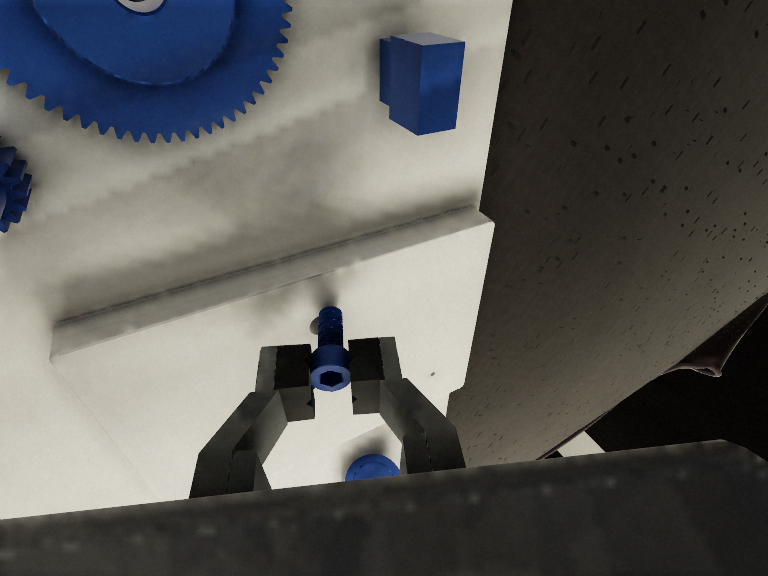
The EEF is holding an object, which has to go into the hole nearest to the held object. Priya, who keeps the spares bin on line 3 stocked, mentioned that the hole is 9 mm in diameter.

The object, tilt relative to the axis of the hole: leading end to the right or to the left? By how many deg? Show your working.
Leading end at (330, 313)
20 mm back along its center line: (330, 357)
If it were straight, that would be at (354, 352)
The difference has a component of 23.0 px to the left
At about 3.23 px/mm, that's 23.0 / 3.23 = 7.1 mm
Its back end leans asin(7.1 / 20) = 21° that way, so its leading end points to the right
Answer: right, 21 degrees
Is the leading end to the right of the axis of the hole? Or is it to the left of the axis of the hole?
right
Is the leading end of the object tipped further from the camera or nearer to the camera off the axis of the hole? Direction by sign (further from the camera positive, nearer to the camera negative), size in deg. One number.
7
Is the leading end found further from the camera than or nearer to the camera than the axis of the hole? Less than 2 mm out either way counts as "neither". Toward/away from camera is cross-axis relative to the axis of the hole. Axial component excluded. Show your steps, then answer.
Leading end at (330, 313), hole at (321, 324)
Gap along the axis ≈ 2.6 mm
Pushed straight in, it lands at (327, 309)
Its miss has a component of 10.2 px nearer to the camera
Scale that way ≈ 1.96 px/mm
Offset = 10.2 / 1.96 = 5.2 mm
Answer: nearer
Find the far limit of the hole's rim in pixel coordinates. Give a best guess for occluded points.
(326, 332)
